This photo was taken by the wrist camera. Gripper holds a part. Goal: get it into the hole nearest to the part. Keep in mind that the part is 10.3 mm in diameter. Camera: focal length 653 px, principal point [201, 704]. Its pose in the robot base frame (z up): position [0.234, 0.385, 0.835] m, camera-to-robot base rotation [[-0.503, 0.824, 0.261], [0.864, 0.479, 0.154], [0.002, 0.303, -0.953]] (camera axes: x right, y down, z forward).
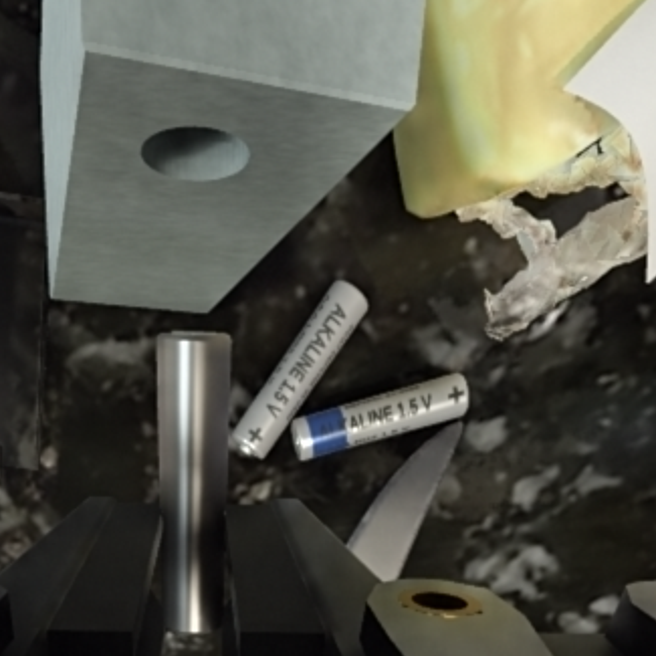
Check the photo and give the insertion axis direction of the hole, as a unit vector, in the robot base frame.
[-0.88, -0.48, 0.00]
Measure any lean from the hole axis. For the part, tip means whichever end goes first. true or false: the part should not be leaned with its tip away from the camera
false
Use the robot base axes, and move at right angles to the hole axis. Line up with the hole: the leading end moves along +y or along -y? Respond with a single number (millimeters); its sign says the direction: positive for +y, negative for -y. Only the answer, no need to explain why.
0
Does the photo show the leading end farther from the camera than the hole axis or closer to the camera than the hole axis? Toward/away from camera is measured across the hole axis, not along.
Closer
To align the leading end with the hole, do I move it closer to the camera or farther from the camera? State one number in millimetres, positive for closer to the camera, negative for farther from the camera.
-7
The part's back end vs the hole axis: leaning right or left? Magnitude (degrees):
Right, 1°
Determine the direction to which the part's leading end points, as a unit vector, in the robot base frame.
[-0.85, -0.48, 0.22]
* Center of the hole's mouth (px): [195, 155]
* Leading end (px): [194, 332]
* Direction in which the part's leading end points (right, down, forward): [0.01, -0.86, -0.50]
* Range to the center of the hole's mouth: 11.7 cm
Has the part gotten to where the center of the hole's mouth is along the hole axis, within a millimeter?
No
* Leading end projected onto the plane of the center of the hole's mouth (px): [197, 129]
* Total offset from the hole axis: 7 mm
